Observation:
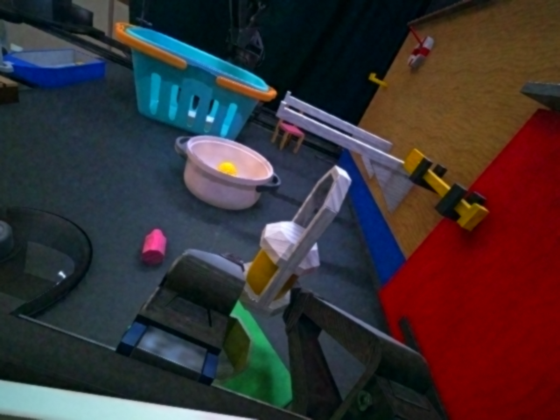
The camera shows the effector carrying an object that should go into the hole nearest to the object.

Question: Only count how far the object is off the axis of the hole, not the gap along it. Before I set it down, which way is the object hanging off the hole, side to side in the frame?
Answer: Right
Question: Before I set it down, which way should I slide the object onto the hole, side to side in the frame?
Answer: Left
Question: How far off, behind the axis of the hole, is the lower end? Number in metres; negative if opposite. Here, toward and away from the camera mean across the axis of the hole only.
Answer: +0.016
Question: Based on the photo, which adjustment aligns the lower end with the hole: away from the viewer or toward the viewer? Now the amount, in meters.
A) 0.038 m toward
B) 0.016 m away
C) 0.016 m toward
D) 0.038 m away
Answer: C
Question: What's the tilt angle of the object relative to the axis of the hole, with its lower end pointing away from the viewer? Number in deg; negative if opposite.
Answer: -5
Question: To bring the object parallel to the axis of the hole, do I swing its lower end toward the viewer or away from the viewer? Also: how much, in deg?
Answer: Away, 5°
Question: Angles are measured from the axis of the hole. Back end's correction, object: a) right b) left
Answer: b
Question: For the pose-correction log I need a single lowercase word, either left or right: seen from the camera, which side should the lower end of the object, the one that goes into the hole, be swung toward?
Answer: right
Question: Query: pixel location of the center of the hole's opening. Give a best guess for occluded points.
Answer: (217, 342)
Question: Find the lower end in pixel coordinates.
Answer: (258, 292)
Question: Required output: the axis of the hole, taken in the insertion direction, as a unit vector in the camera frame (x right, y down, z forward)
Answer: [-0.39, 0.79, 0.47]
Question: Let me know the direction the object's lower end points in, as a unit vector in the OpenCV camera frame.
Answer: [-0.49, 0.78, 0.40]
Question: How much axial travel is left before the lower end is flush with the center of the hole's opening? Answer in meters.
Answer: 0.030 m
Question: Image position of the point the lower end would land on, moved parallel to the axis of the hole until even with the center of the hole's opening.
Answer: (241, 324)
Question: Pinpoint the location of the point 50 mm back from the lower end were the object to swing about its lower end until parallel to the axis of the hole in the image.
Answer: (297, 221)
